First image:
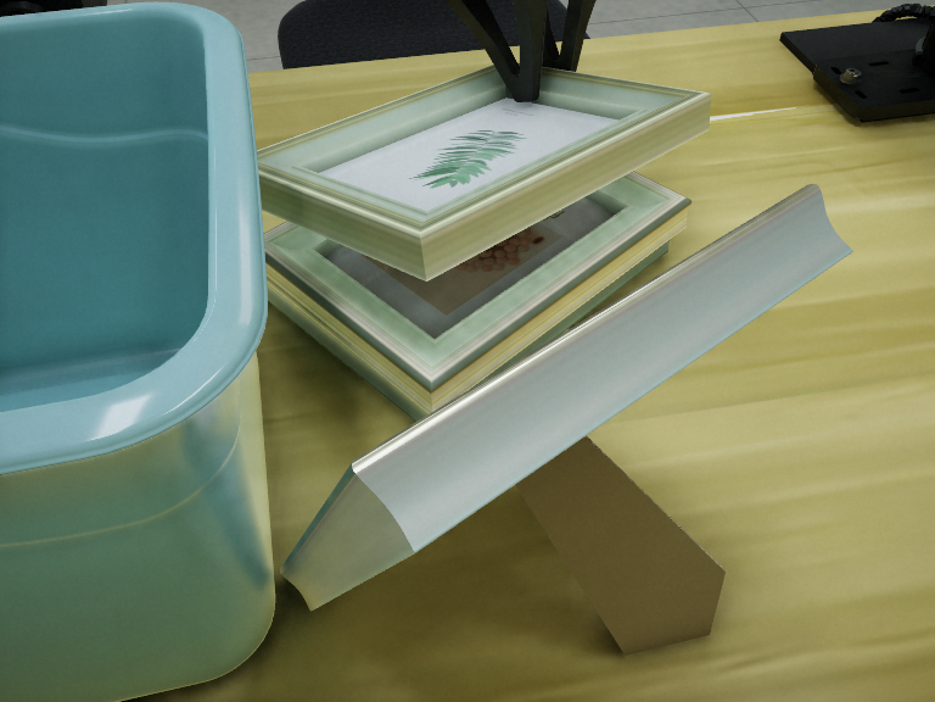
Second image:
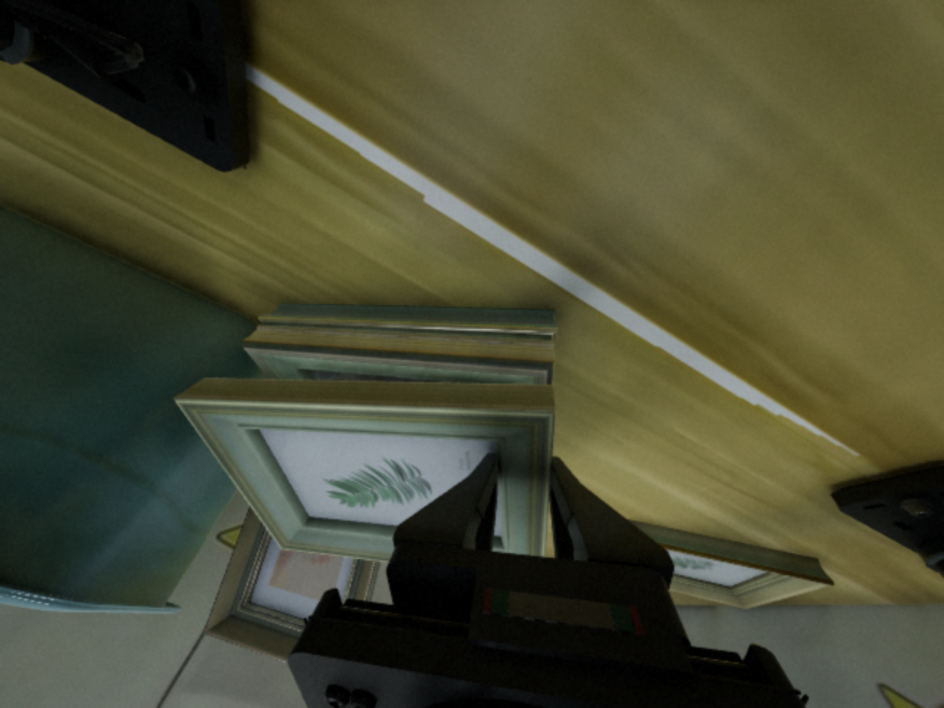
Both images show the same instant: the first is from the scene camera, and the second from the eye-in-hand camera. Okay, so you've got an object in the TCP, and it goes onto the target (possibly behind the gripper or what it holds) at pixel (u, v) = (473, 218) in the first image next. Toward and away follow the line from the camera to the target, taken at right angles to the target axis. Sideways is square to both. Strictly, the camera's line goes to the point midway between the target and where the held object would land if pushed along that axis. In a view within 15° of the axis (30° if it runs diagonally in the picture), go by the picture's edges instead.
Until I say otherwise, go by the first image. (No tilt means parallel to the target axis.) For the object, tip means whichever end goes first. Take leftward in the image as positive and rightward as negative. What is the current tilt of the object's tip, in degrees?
-5°
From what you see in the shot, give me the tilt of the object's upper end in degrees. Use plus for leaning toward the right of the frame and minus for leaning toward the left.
-5°
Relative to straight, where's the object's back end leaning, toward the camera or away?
It's leaning away from the camera.
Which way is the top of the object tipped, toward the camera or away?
away
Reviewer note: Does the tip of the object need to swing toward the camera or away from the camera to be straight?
The tip needs to swing 13° away from the camera.
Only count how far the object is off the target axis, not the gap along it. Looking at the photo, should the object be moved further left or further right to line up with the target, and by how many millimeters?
Further left, 1 mm
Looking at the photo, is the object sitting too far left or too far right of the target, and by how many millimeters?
Too far right, 1 mm
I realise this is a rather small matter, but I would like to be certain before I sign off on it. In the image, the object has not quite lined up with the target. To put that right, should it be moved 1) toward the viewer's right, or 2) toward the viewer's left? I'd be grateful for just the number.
2
